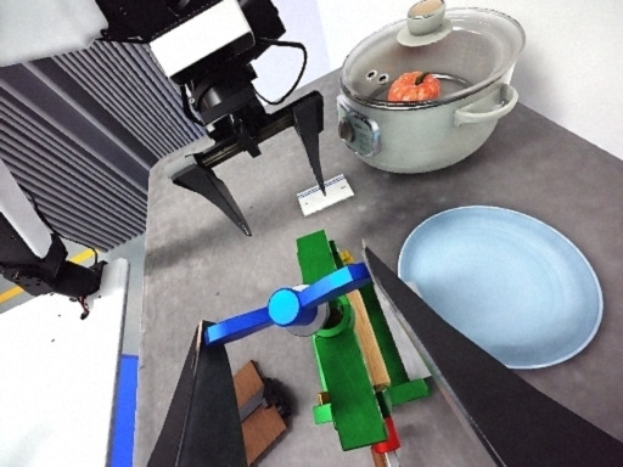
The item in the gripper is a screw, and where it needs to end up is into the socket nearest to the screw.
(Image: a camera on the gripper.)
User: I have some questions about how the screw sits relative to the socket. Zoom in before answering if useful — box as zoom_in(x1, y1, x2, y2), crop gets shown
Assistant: zoom_in(260, 240, 390, 370)
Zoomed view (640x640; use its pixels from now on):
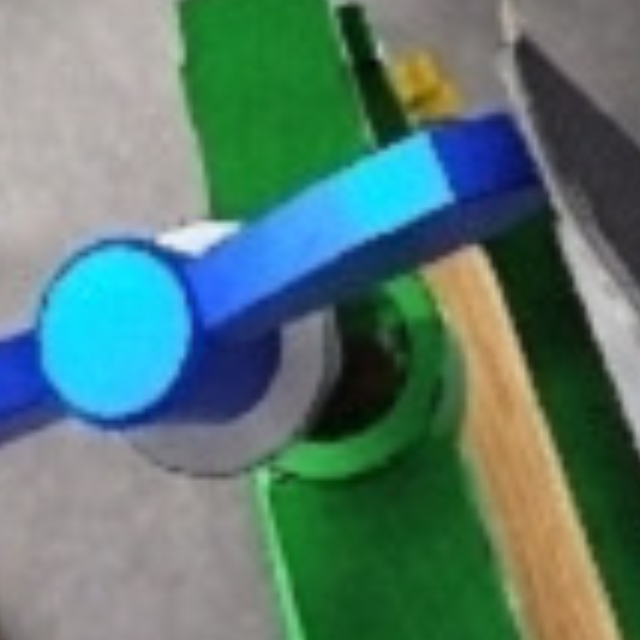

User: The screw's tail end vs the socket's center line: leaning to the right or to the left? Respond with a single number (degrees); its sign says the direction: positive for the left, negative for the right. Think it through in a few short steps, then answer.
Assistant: Leading end at (296, 356)
50 mm back along its center line: (125, 331)
If it were straight, that would be at (148, 221)
The difference has a component of 21.5 px to the left
At about 11.23 px/mm, that's 21.5 / 11.23 = 1.9 mm
Its tail end leans asin(1.9 / 50) = 2° that way, so its leading end points to the right
Answer: 2

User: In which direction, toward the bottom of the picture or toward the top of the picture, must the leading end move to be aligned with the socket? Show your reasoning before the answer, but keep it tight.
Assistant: Leading end at (296, 356), socket at (323, 351)
Gap along the axis ≈ 4.9 mm
Pushed straight in, it lands at (306, 365)
Its miss has a component of 12.4 px toward the bottom of the picture
Scale that way ≈ 8.35 px/mm
Offset = 12.4 / 8.35 = 1.5 mm
Answer: up

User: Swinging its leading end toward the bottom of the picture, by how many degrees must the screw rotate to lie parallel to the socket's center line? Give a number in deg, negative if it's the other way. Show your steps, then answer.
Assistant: Leading end at (296, 356)
50 mm back along its center line: (125, 331)
If it were straight, that would be at (148, 221)
The difference has a component of 106.0 px toward the bottom of the picture
At about 11.81 px/mm, that's 106.0 / 11.81 = 9.0 mm
Its tail end leans asin(9.0 / 50) = 10° that way, so its leading end points toward the top of the picture
Answer: 10

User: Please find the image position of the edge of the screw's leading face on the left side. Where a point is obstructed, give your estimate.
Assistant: (248, 359)

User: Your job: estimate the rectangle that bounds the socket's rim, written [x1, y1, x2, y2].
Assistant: [245, 270, 404, 438]

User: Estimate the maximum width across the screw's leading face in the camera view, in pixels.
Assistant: 106 px

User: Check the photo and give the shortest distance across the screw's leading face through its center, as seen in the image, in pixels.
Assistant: 96 px

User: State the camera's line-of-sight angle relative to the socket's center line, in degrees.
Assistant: 19°

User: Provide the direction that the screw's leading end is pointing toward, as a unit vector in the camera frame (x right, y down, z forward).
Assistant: [0.31, 0.32, 0.89]
